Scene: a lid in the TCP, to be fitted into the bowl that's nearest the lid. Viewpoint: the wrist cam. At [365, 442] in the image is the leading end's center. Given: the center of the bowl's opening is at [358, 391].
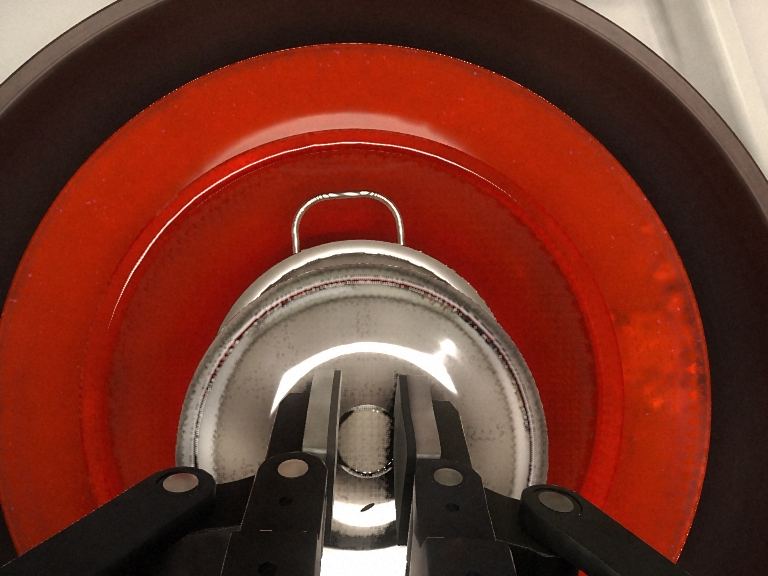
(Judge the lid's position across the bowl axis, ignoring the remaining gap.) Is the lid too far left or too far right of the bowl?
right
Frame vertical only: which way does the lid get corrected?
Toward the top
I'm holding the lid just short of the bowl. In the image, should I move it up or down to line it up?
up
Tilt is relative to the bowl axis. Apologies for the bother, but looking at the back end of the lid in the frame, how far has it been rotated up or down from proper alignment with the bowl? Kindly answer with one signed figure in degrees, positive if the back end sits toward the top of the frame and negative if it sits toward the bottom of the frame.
+6.9°
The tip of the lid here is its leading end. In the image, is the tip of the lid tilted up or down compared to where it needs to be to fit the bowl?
down
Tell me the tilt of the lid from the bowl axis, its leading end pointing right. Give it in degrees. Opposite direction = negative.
-0.6
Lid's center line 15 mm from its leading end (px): [367, 441]
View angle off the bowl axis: 1.9°
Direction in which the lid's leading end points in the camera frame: [-0.06, 0.24, 0.97]
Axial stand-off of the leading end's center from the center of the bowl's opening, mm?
Unclear from nearly end-on: roughly 16 to 37 mm. A side view would help.
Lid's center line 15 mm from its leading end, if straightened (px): [366, 448]
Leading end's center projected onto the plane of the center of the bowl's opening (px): [363, 434]
